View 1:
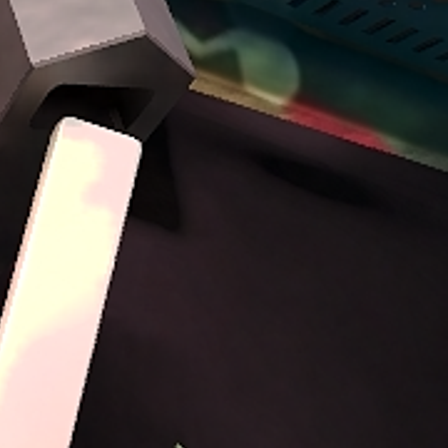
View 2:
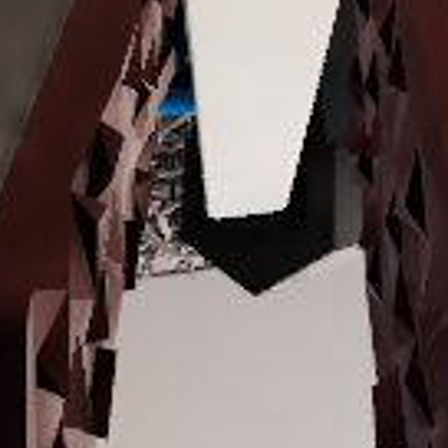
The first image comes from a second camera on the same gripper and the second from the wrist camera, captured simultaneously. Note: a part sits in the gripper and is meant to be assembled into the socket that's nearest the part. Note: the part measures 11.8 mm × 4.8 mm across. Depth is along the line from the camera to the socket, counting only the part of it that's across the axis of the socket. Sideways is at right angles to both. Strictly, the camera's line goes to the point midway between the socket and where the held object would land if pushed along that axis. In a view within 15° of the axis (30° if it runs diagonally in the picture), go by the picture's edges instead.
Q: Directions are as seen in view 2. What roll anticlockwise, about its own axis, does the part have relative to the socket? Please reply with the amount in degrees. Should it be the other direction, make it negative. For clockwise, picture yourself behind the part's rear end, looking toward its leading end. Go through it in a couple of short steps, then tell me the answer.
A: Across its leading end, its midline runs from [206, 204] to [285, 193]
Matched to the socket, that would run from [206, 196] to [286, 201]
So it's rolled about 11° anticlockwise
Answer: 11
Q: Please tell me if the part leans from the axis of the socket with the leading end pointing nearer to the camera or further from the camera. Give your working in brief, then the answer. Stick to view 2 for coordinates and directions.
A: Leading end at [246, 198]
50 mm back along its center line: [251, 122]
If it were straight, that would be at [52, 235]
The difference has a component of 184.0 px nearer to the camera
At about 8.01 px/mm, that's 184.0 / 8.01 = 23.0 mm
Its rear end leans asin(23.0 / 50) = 27° that way, so its leading end points further from the camera
Answer: further
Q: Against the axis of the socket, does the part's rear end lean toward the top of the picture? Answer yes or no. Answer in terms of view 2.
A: yes
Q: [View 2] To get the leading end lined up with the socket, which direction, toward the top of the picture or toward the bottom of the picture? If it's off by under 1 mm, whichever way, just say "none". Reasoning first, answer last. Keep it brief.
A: Leading end at [246, 198], socket at [255, 195]
Gap along the axis ≈ 4.3 mm
Pushed straight in, it lands at [258, 196]
Its miss has a component of 1.7 px toward the bottom of the picture
Scale that way ≈ 6.91 px/mm
Offset = 1.7 / 6.91 = 0.2 mm
Answer: none
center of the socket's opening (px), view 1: [91, 109]
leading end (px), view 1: [98, 133]
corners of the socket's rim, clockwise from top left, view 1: [54, 82], [160, 89], [125, 133], [23, 129]
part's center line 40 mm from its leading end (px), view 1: [28, 405]
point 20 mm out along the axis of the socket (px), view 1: [136, 231]
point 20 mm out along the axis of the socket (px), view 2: [194, 206]
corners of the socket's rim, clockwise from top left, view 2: [207, 160], [306, 164], [306, 231], [206, 224]
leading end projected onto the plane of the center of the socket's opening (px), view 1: [89, 108]
